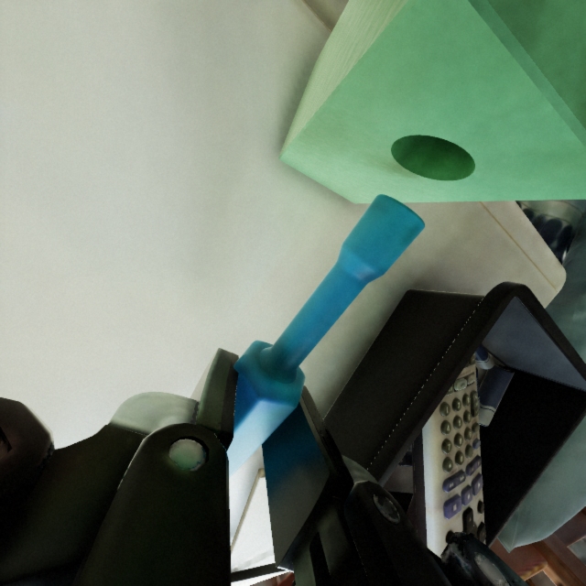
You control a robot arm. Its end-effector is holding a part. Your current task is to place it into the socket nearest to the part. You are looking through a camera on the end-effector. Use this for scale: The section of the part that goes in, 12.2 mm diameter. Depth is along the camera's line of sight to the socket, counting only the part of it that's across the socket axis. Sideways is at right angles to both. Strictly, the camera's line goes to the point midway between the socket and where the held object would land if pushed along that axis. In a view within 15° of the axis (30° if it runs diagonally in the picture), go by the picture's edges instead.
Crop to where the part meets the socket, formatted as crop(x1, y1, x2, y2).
crop(210, 70, 560, 420)
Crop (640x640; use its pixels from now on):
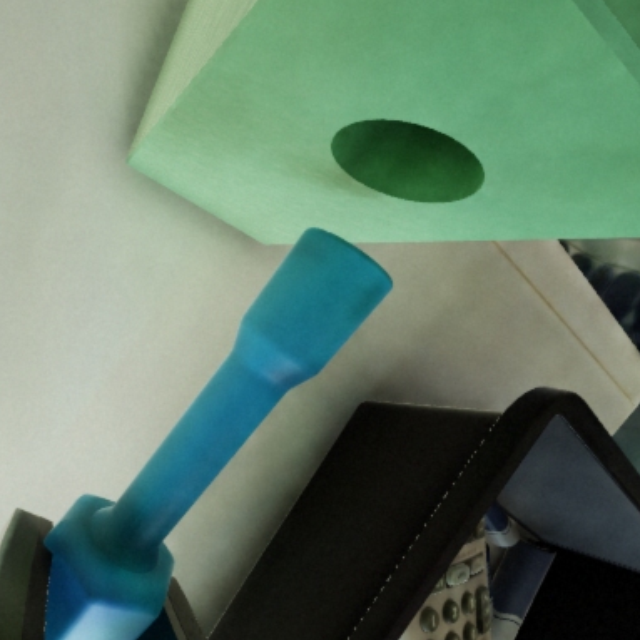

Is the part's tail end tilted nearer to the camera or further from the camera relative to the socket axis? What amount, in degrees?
further, 3°
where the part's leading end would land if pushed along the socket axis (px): [390, 182]
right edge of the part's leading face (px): [395, 285]

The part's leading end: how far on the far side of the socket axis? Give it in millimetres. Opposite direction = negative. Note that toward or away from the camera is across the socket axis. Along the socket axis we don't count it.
4.3

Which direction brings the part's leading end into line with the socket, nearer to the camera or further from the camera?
nearer
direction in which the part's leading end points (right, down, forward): [0.55, -0.76, -0.33]
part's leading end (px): [350, 255]
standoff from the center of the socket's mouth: 8.5 mm
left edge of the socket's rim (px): [330, 142]

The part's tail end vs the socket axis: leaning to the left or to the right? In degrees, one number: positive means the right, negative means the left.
-11
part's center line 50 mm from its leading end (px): [125, 535]
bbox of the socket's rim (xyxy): [331, 119, 484, 202]
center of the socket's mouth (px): [401, 165]
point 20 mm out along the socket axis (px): [303, 343]
